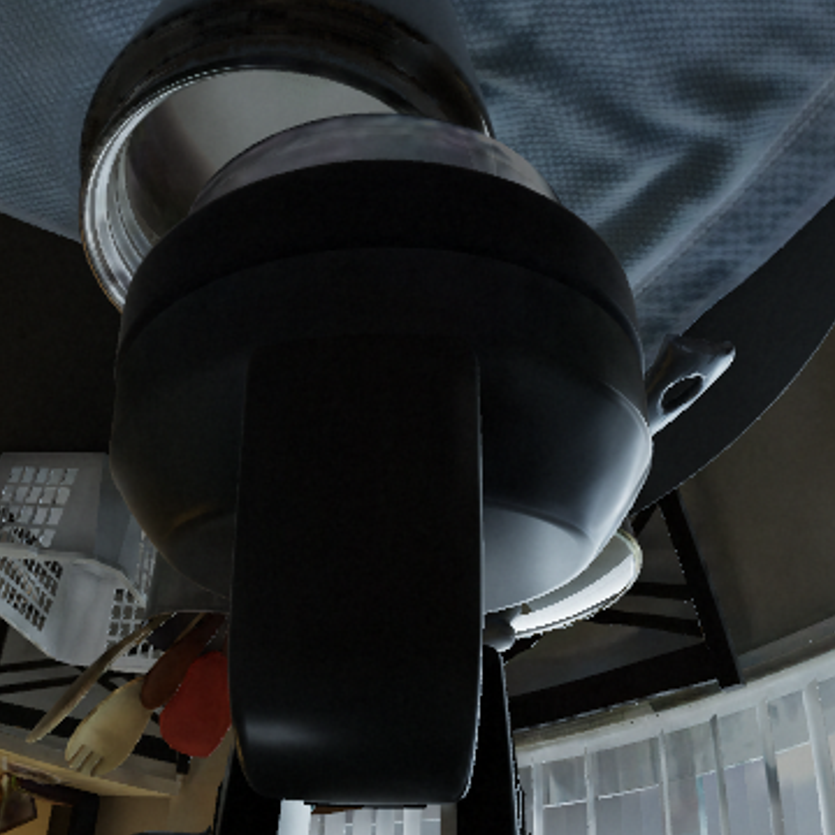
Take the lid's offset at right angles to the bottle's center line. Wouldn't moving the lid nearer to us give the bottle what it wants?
No
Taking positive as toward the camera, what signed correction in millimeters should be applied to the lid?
-1 mm
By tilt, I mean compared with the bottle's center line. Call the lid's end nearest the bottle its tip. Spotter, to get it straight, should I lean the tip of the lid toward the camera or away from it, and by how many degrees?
Away from the camera, 7°
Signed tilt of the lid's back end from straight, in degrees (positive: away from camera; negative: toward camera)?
+7°
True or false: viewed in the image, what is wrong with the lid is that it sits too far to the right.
True
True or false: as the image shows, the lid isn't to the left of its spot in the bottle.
True
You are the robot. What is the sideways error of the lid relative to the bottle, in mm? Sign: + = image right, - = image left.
+18 mm
